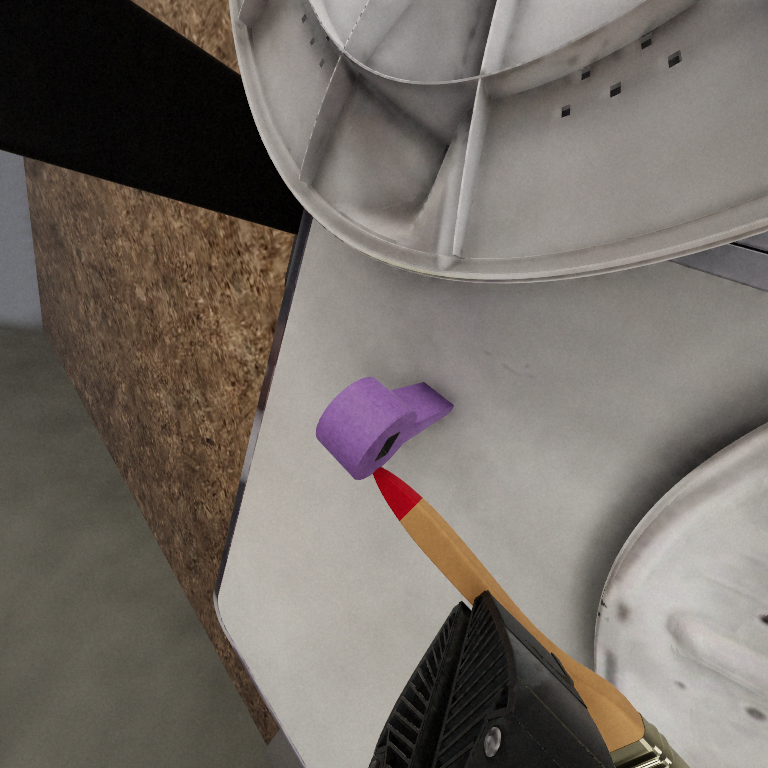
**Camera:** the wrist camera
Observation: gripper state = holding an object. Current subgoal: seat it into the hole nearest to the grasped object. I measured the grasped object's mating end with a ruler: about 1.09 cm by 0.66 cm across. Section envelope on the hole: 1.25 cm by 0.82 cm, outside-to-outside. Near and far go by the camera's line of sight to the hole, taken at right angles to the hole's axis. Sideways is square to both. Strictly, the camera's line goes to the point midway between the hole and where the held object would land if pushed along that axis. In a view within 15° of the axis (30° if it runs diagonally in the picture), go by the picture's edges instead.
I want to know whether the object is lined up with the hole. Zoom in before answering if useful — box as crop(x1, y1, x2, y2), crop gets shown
crop(340, 390, 480, 530)
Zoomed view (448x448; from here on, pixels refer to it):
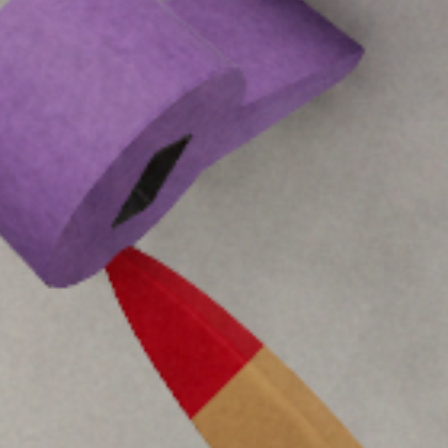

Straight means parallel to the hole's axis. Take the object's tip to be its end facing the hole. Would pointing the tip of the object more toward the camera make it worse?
Yes

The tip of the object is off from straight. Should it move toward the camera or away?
away

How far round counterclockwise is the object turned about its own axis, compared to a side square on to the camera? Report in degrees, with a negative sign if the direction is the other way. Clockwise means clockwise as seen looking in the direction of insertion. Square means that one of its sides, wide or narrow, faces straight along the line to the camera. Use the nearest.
32

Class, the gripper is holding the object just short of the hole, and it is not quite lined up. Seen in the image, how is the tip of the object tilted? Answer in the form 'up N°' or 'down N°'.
up 4°

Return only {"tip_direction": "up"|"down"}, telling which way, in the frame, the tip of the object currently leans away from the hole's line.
{"tip_direction": "up"}

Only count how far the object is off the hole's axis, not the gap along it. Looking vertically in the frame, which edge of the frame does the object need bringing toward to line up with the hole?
The top edge

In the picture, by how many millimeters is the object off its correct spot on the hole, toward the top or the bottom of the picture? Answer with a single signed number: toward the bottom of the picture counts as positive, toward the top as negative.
+10 mm

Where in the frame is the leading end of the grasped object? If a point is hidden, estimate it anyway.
(117,256)

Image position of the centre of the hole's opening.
(152,181)

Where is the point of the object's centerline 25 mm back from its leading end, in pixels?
(257,416)

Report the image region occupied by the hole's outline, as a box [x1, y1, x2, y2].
[113, 137, 189, 224]

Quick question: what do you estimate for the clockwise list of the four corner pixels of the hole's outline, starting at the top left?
(154,156), (189,137), (150,203), (113,224)

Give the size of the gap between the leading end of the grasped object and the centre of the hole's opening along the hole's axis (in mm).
3 mm

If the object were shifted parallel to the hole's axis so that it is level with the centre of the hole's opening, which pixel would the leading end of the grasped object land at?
(98,237)

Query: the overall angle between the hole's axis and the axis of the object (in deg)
7 degrees
